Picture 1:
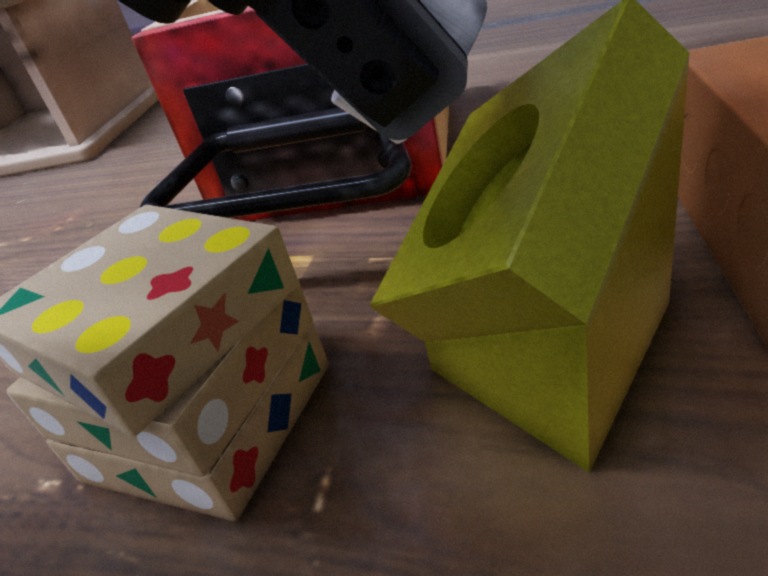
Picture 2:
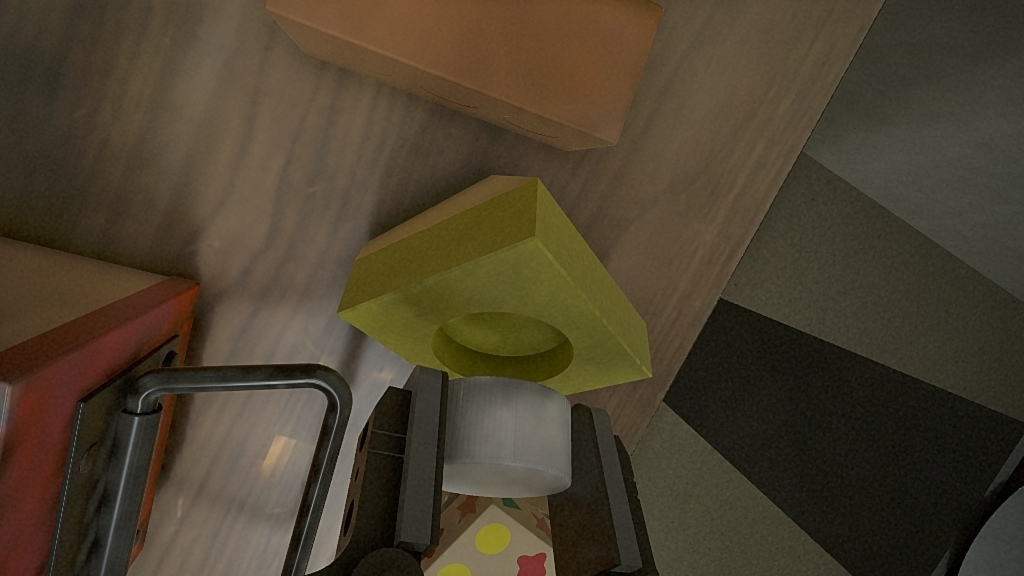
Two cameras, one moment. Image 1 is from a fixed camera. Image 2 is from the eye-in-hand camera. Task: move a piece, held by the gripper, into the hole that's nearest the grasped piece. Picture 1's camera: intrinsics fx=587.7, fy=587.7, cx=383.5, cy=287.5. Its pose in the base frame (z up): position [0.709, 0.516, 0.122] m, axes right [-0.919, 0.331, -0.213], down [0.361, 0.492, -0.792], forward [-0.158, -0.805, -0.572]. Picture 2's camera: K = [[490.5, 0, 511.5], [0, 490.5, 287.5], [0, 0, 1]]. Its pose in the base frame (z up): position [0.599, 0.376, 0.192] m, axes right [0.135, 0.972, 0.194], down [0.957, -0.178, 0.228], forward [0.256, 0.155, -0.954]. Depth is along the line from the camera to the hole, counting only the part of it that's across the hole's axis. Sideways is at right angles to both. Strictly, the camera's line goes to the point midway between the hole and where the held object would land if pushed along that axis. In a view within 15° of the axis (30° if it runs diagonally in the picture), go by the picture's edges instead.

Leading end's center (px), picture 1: x=438, y=74
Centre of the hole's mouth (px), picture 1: x=476, y=176
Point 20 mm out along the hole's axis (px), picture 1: x=413, y=128
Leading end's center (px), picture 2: x=496, y=405
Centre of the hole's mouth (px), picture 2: x=502, y=352
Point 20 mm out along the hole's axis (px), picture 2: x=496, y=415
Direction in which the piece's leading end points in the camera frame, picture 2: [0.05, -0.84, 0.55]
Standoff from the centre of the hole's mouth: 22.6 mm
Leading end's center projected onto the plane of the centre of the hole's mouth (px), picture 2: x=503, y=329
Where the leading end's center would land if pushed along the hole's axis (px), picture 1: x=510, y=133
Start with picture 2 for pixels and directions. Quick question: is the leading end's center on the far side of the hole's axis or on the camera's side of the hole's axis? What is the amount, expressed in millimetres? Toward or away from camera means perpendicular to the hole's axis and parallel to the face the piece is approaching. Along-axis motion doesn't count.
Camera's side, 13.1 mm
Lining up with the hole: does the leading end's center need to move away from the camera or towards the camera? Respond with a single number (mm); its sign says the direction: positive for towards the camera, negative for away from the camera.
-13.1
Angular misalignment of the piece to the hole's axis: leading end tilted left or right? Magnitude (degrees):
Left, 1.1°
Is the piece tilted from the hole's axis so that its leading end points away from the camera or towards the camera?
Towards
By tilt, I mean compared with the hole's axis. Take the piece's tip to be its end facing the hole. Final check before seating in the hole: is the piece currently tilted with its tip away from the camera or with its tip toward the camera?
It is tilted with its tip 4.5° toward the camera.
